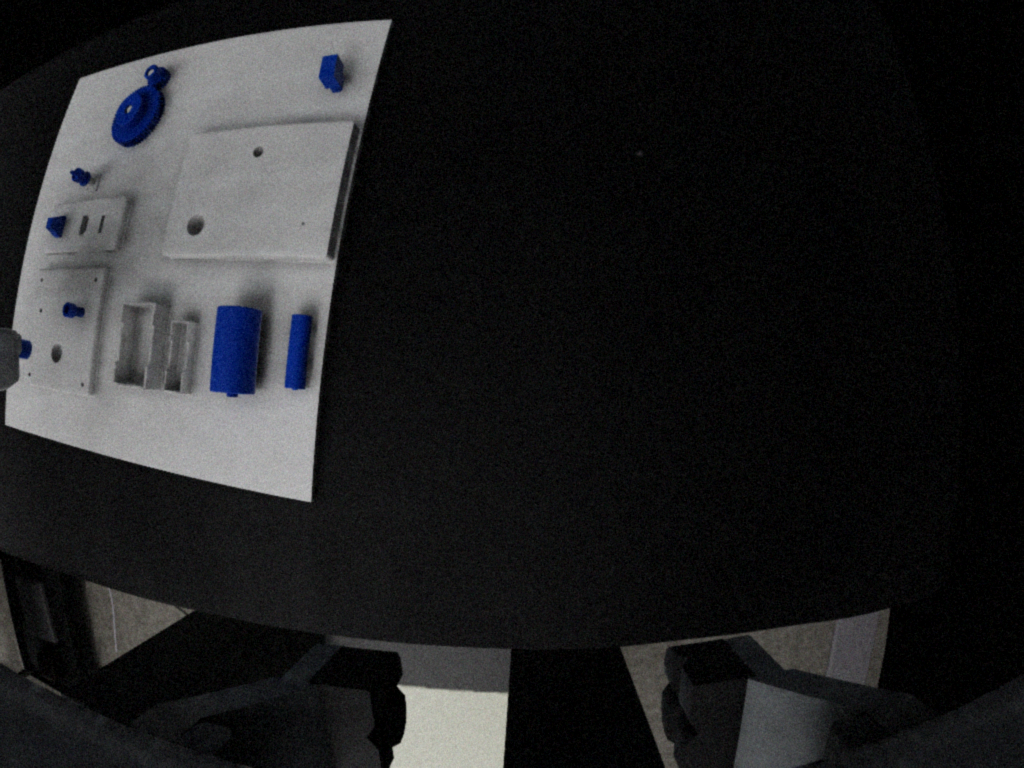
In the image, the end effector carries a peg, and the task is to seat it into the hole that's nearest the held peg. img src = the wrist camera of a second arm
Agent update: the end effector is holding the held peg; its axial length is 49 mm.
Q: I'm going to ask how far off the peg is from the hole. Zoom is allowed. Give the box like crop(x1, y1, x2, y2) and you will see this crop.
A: crop(0, 280, 100, 380)
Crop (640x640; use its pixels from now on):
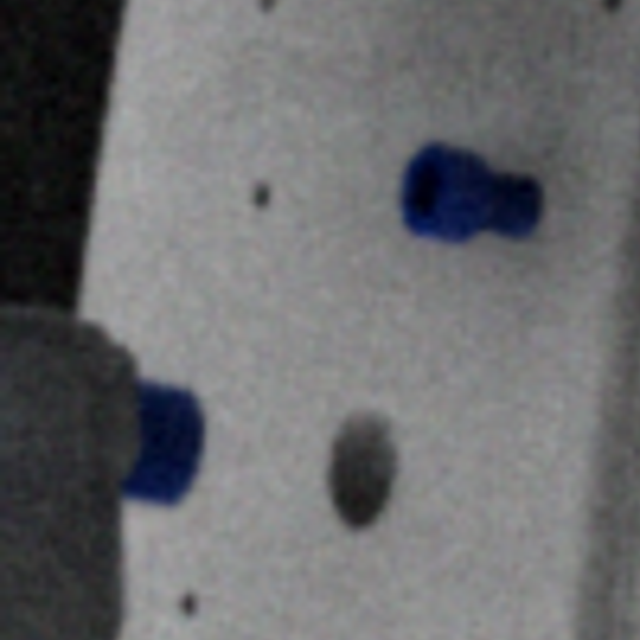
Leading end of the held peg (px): [176, 447]
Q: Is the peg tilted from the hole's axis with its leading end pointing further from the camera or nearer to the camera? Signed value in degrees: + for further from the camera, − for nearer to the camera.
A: -1.0
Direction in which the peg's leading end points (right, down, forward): [0.04, 0.10, 0.99]
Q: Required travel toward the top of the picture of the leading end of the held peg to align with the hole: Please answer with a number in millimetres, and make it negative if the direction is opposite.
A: 0.2
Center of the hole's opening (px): [361, 466]
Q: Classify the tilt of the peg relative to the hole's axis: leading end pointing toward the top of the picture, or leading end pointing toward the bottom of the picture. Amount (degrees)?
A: 3.9 degrees down
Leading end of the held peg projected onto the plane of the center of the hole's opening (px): [360, 467]
